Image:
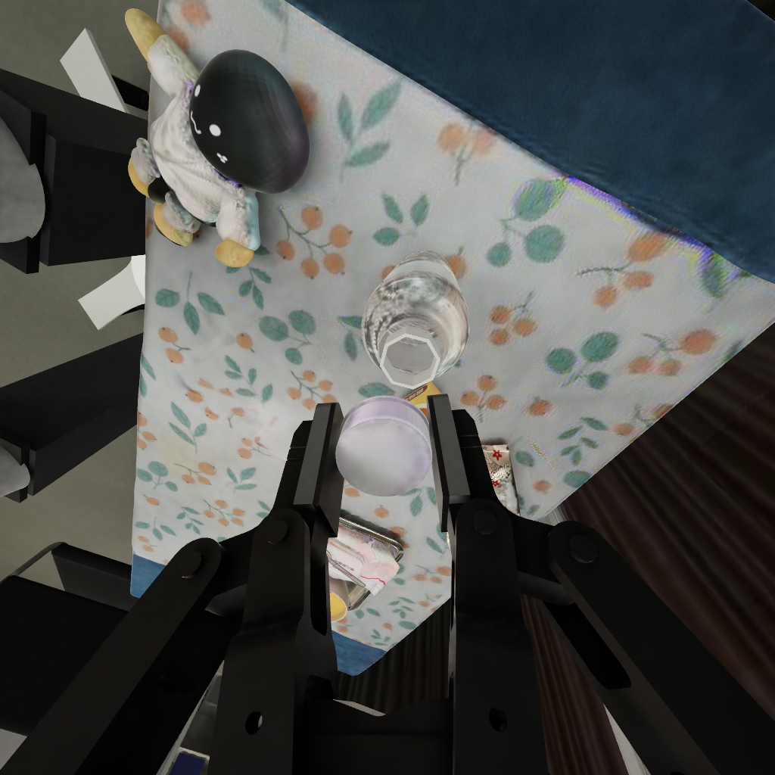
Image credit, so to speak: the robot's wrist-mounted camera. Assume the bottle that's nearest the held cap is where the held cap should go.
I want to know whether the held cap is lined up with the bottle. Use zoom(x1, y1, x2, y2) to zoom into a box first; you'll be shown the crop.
zoom(300, 260, 550, 510)
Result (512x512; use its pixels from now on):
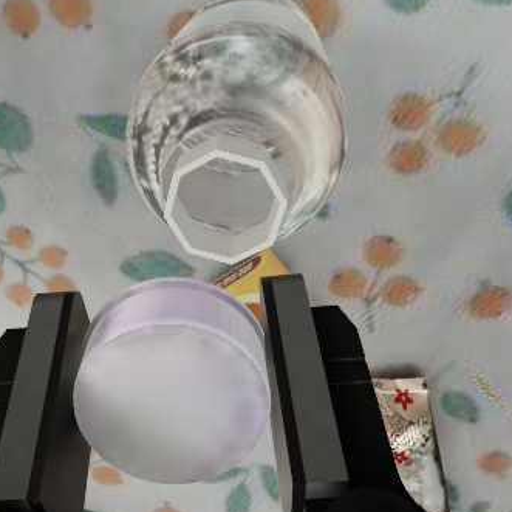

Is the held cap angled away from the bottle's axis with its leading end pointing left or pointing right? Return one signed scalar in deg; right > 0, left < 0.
-5

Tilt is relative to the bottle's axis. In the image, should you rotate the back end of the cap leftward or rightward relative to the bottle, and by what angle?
Leftward, 5°

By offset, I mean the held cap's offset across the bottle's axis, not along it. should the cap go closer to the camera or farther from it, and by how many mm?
closer to the camera, 13.4 mm

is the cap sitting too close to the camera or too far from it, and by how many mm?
too far from the camera, 13.4 mm

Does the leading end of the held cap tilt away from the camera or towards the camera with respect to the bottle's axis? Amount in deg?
away, 6°

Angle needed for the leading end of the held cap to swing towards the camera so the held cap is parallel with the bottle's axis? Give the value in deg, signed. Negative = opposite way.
6
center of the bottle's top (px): x=224, y=209
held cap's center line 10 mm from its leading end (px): x=173, y=395
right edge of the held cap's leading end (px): x=266, y=374
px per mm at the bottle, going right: 4.8
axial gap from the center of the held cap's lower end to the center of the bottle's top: 35.2 mm
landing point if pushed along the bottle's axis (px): x=196, y=262
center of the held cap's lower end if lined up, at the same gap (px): x=210, y=298
